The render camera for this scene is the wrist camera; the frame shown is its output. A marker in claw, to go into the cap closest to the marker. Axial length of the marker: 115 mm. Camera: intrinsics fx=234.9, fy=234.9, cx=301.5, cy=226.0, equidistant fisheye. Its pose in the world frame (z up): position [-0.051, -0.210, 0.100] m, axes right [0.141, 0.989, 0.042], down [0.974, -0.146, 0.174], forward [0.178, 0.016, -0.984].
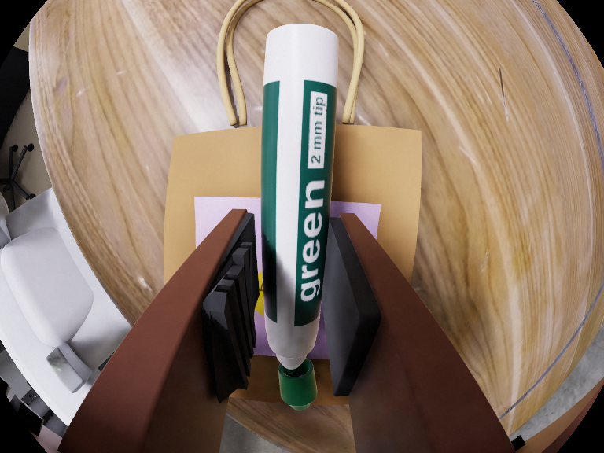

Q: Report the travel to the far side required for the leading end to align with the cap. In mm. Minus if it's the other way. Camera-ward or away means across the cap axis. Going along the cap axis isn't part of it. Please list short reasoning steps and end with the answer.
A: Leading end at (290, 372), cap at (295, 367)
Gap along the axis ≈ 2.8 mm
Pushed straight in, it lands at (291, 376)
Its miss has a component of 8.9 px to the near side
Scale that way ≈ 1.52 px/mm
Offset = 8.9 / 1.52 = 5.9 mm
Answer: 5.9

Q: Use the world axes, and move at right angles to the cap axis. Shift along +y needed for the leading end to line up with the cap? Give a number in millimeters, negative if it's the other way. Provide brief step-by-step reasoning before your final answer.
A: Move right ≈ 2.3 mm, along [0.07, 0.99, -0.07]
Move to the far side ≈ 5.9 mm, along [0.00, -0.07, -1.00]
y: 2.3 × 0.99 + 5.9 × -0.07 = 1.9 mm
Answer: 1.9

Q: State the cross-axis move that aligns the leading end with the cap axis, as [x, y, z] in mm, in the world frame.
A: [0.2, 1.9, -6.0]

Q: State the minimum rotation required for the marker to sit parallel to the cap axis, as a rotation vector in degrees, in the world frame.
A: [-1, -11, 6]

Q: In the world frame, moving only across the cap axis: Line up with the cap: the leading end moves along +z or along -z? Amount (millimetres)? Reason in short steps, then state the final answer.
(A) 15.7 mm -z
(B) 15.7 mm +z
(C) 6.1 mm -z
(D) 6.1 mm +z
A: Move right ≈ 2.3 mm, along [0.07, 0.99, -0.07]
Move to the far side ≈ 5.9 mm, along [0.00, -0.07, -1.00]
z: 2.3 × -0.07 + 5.9 × -1.0 = -6.1 mm
Answer: C

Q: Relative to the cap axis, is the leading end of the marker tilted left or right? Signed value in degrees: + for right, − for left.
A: -5

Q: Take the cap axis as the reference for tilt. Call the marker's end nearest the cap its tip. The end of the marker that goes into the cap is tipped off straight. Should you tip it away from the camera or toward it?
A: toward

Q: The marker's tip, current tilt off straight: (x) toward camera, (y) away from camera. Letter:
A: y

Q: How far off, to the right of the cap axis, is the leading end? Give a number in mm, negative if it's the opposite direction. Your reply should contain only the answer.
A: -2.3

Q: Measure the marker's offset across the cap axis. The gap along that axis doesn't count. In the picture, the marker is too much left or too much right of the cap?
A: Too much left

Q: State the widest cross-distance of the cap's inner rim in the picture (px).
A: 28 px

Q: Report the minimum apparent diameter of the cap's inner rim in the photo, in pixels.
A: 18 px

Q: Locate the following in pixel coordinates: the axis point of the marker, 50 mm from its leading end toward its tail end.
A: (293, 274)

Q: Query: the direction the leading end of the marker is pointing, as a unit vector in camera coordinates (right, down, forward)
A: [-0.04, 0.94, 0.35]

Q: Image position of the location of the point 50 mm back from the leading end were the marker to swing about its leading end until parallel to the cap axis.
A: (277, 261)

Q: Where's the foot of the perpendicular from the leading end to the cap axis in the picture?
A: (295, 362)
